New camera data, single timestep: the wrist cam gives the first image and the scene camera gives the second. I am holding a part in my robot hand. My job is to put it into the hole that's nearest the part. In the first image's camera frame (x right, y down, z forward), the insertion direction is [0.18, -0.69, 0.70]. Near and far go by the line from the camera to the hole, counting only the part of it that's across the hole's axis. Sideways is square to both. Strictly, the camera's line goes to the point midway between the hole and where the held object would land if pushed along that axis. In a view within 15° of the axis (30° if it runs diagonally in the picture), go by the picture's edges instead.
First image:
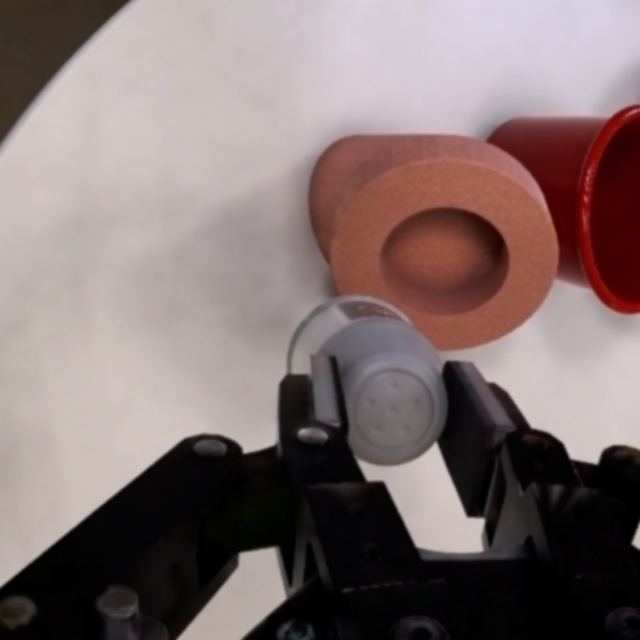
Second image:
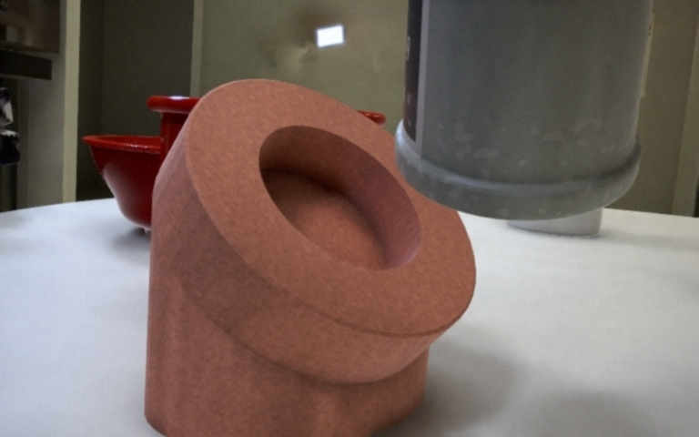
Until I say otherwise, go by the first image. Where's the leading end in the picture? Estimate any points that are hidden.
(354, 363)
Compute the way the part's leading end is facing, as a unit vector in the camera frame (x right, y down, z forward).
[0.03, -0.17, 0.99]
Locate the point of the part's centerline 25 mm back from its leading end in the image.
(364, 376)
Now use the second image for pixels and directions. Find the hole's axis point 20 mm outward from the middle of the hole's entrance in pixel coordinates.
(386, 139)
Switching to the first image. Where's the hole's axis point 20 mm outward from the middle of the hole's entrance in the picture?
(446, 296)
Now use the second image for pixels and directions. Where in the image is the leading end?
(512, 160)
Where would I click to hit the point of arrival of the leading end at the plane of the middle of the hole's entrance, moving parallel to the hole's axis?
(382, 295)
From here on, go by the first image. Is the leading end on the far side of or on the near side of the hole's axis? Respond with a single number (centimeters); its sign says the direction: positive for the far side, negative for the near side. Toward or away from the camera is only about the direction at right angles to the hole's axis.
0.9
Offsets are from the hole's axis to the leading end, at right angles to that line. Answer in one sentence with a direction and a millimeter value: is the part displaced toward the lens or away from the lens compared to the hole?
It is displaced 9 mm away from the lens.
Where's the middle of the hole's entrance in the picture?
(444, 264)
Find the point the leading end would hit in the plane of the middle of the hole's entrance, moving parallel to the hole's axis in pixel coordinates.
(362, 281)
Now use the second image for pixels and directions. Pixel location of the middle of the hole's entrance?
(343, 193)
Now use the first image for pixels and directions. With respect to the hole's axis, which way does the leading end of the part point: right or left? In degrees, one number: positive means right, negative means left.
-11
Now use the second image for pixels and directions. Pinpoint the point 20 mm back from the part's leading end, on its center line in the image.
(520, 62)
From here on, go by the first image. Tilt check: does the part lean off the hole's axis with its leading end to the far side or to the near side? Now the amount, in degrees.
34° to the far side
